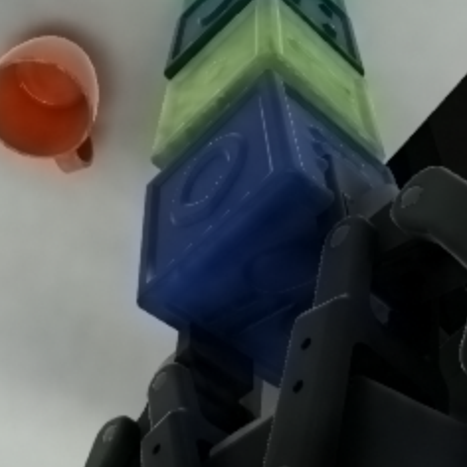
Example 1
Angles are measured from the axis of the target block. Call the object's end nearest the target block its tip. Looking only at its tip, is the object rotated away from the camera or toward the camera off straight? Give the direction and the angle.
Away from the camera, 2°
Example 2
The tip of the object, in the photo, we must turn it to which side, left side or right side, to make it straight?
right
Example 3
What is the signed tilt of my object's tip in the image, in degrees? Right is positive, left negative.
-5°
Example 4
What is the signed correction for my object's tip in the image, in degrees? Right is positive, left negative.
5°
